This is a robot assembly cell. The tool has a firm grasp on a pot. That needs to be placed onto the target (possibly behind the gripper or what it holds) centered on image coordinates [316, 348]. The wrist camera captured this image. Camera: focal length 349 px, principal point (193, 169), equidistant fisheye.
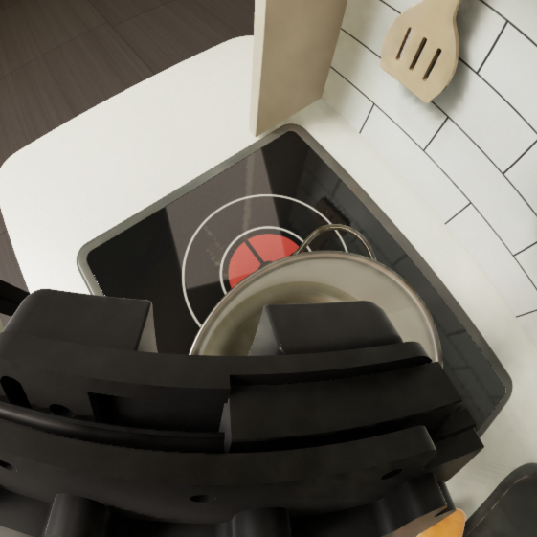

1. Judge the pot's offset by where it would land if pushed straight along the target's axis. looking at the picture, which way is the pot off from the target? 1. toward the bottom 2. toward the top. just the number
1

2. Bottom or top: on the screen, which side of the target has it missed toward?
bottom

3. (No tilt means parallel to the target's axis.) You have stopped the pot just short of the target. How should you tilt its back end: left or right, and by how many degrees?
Left, 5°

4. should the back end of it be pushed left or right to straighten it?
left

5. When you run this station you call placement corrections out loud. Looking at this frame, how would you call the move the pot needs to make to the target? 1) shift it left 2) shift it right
2

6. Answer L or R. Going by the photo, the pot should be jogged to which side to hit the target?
R

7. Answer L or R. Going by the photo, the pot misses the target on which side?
L

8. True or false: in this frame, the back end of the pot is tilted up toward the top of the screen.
False

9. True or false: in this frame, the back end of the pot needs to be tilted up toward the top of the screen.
True
